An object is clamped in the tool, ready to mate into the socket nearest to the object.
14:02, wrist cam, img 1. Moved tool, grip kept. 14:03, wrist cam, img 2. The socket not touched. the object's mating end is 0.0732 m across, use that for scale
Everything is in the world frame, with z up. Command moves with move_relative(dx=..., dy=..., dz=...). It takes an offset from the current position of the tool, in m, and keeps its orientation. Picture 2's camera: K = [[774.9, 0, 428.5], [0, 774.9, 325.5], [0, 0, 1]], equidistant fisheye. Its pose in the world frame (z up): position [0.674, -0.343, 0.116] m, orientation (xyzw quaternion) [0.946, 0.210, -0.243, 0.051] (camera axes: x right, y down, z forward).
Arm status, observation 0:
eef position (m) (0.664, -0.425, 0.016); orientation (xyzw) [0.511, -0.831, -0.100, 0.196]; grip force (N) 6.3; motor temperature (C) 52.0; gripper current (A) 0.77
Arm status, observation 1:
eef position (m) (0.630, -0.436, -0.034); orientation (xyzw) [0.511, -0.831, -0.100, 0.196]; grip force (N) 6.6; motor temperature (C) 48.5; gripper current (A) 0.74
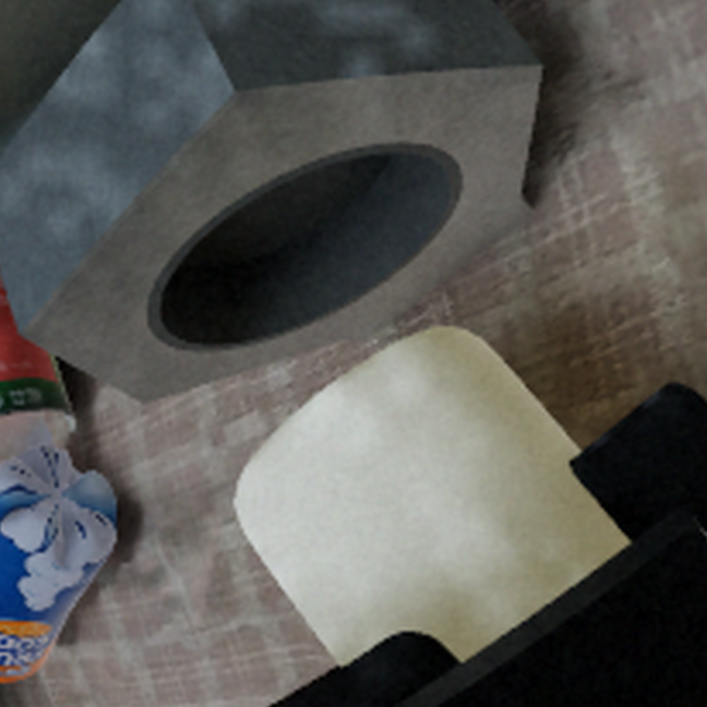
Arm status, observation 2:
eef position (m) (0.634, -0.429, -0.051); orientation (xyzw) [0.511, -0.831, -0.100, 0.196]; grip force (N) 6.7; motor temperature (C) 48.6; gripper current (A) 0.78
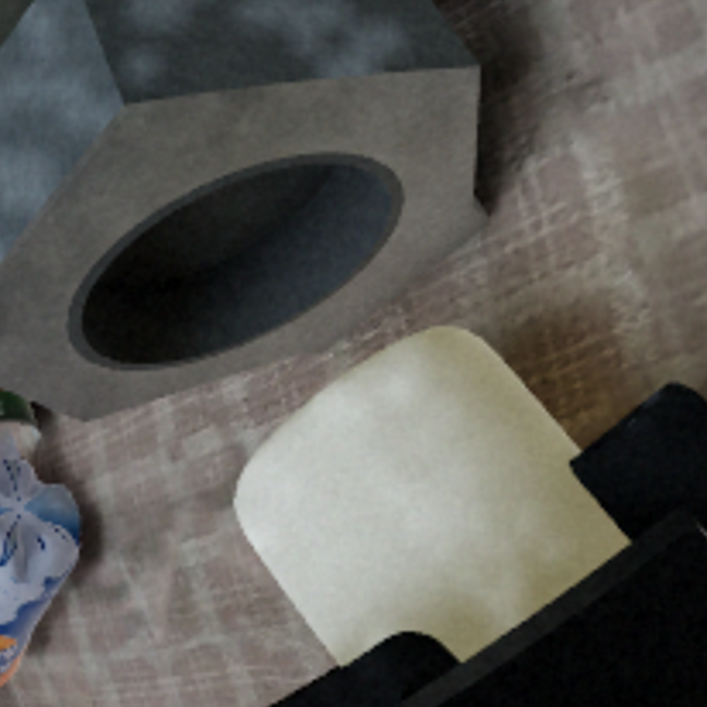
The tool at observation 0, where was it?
(0.664, -0.425, 0.016)
